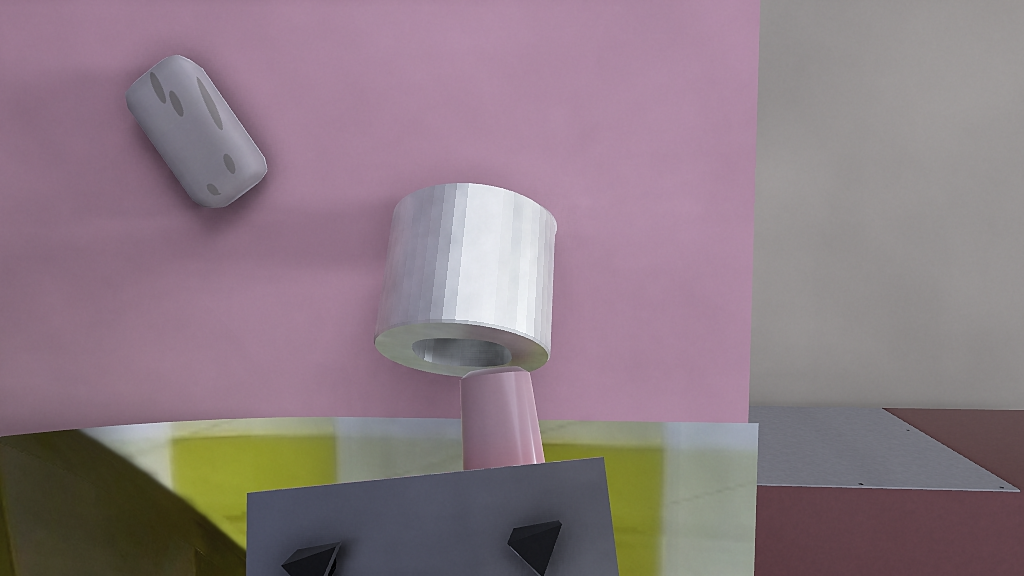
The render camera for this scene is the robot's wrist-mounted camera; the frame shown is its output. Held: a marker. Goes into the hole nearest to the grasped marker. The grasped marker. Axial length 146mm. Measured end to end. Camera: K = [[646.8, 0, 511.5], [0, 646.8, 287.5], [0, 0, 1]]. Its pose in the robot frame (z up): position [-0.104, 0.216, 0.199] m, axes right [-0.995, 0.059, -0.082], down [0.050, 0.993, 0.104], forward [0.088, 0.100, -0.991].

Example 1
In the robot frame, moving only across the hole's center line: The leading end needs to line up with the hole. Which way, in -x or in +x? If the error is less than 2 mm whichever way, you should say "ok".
+x
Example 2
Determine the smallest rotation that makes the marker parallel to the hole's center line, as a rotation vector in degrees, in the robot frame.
[11, 4, -8]
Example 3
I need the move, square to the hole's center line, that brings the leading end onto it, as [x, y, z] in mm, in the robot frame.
[7.1, -2.1, 2.7]
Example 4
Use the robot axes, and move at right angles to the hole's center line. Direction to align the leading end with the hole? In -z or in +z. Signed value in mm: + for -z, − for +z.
-2.7
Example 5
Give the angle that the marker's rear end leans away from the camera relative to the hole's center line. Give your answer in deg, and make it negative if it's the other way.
9
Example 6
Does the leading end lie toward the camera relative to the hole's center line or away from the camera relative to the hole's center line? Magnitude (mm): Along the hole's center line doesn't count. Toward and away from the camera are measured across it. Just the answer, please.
Away, 2.1 mm
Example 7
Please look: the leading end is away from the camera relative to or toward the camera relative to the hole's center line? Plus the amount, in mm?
Away, 2.1 mm
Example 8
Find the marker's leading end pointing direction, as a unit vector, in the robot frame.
[0.08, -0.94, -0.33]
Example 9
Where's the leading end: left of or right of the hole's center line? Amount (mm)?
Right, 7.6 mm
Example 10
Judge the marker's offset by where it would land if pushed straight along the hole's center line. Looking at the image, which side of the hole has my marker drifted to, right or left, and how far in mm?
Right, 7.6 mm
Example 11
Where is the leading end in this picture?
[494, 370]
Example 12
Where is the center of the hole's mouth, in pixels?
[462, 353]
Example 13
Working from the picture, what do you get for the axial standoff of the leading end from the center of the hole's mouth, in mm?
2.8 mm
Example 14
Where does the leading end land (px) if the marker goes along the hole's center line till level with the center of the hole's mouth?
[495, 358]
